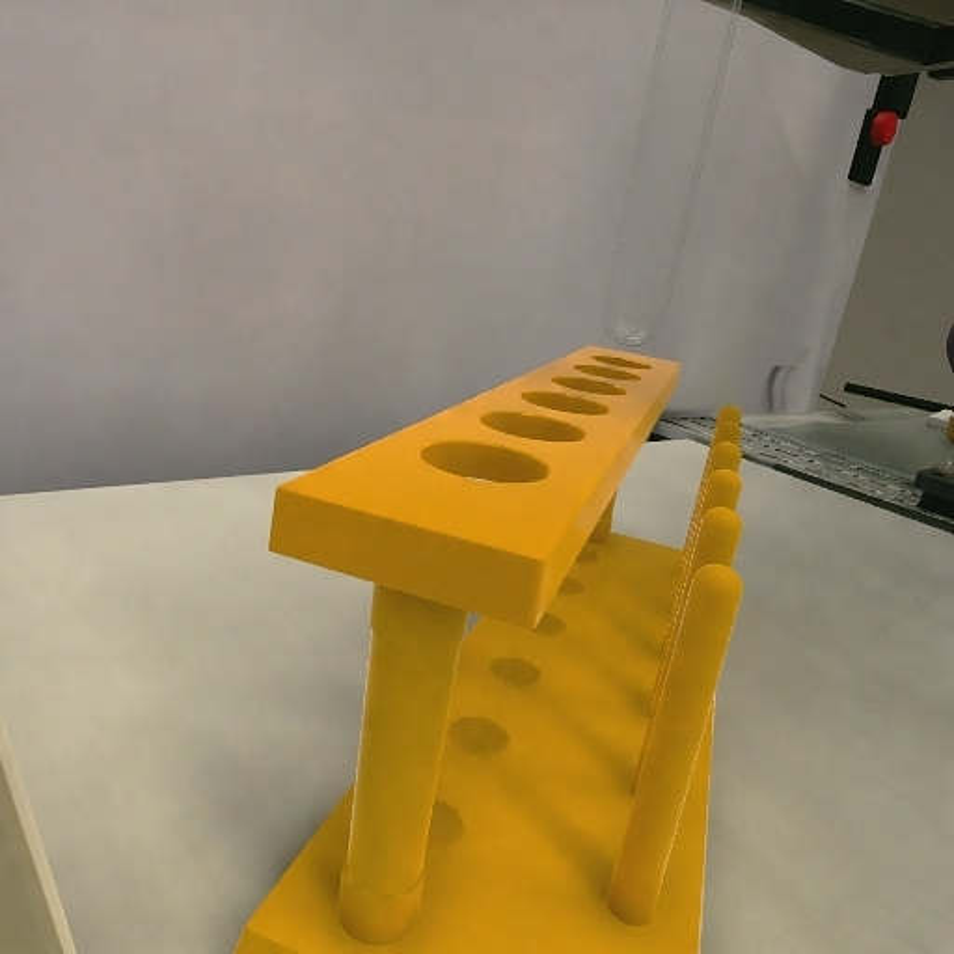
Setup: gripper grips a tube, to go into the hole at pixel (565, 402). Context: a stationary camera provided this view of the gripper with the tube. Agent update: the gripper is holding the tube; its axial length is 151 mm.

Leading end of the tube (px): [626, 345]
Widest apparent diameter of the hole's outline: 89 px
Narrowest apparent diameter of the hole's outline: 17 px
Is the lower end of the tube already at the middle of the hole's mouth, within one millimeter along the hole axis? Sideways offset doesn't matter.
No
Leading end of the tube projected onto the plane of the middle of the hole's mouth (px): [611, 414]
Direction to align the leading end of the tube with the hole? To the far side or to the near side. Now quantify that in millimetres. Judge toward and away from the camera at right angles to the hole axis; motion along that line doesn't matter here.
Hard to tell from this view: probably between 5.0 mm to the near side and 6.0 mm to the far side. I'd look again from closer, or from another side.
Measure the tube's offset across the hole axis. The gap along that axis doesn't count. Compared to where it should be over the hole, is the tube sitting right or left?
right
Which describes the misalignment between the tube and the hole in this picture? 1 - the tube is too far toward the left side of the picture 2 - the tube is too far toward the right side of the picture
2
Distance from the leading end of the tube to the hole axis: 12.4 mm
